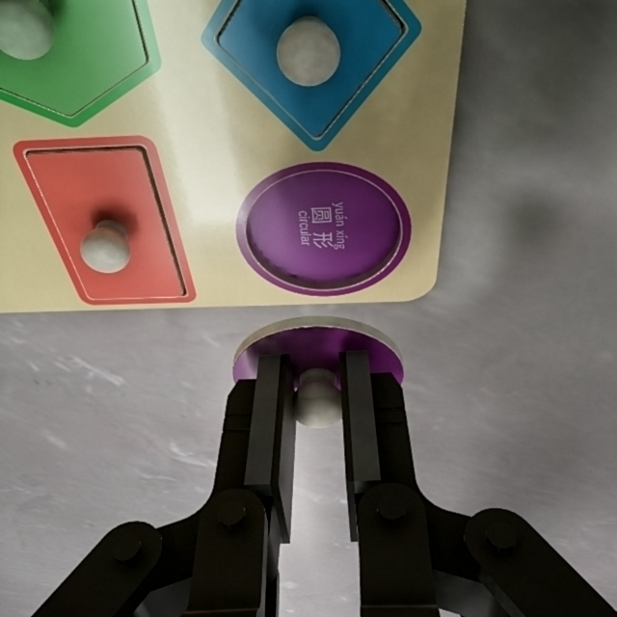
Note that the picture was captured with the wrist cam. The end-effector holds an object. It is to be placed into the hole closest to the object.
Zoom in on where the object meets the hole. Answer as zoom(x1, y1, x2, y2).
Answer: zoom(120, 90, 470, 440)
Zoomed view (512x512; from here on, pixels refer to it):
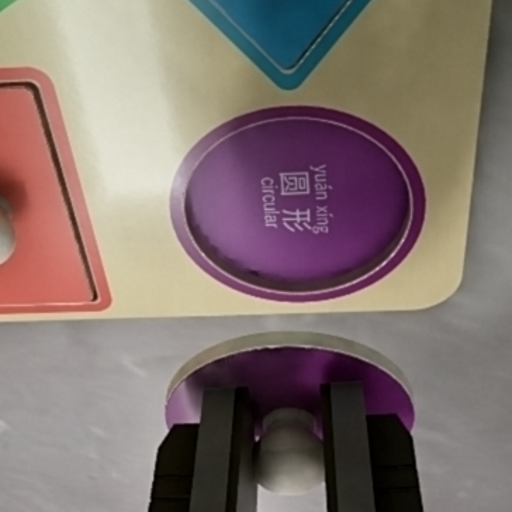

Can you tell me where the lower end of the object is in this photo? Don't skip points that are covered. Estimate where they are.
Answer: [289, 406]

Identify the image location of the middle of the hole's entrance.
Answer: [297, 213]

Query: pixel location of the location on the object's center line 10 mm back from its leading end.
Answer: [289, 457]

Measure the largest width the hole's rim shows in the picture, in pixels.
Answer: 224

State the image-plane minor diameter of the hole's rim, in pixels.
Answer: 170

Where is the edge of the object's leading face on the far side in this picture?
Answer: [289, 469]

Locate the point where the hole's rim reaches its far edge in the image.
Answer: [296, 293]

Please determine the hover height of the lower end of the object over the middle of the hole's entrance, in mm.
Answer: 39

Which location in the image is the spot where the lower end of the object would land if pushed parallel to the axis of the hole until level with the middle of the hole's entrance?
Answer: [292, 251]

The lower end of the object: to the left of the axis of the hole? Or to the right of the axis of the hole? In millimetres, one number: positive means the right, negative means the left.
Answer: -1

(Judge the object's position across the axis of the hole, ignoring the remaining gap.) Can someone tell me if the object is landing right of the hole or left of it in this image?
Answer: It's landing left of it.

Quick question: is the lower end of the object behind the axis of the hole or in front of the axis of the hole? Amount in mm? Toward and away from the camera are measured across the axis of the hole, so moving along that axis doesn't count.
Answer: 10 mm behind

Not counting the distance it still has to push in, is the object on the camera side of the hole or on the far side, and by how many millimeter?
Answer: On the far side, 10 mm.

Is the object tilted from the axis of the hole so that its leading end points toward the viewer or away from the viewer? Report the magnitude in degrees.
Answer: 4 degrees toward
